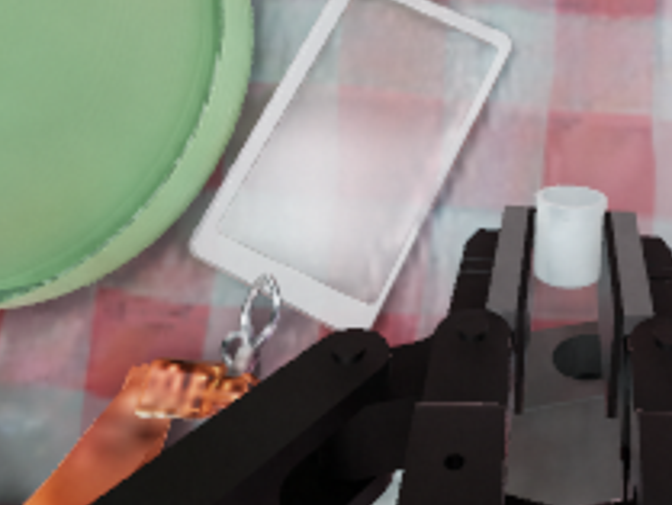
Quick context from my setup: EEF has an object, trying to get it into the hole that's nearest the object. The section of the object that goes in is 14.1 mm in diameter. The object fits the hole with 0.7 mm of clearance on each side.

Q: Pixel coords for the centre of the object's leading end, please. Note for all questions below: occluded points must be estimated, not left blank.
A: [567, 275]
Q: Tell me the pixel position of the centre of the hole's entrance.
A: [588, 356]
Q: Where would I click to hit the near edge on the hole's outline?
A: [589, 380]
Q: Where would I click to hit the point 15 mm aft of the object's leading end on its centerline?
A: [570, 207]
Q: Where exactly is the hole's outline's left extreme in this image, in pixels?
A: [551, 357]
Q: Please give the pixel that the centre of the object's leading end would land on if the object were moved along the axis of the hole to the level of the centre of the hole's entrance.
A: [570, 348]
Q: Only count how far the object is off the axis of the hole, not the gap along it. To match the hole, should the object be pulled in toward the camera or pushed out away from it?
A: Pulled in
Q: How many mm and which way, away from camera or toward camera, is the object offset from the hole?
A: 2.8 mm away from the camera.
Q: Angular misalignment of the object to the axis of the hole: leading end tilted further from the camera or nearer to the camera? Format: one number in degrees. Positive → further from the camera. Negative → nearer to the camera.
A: -8
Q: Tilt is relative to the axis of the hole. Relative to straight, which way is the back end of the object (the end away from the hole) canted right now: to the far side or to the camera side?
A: Far side
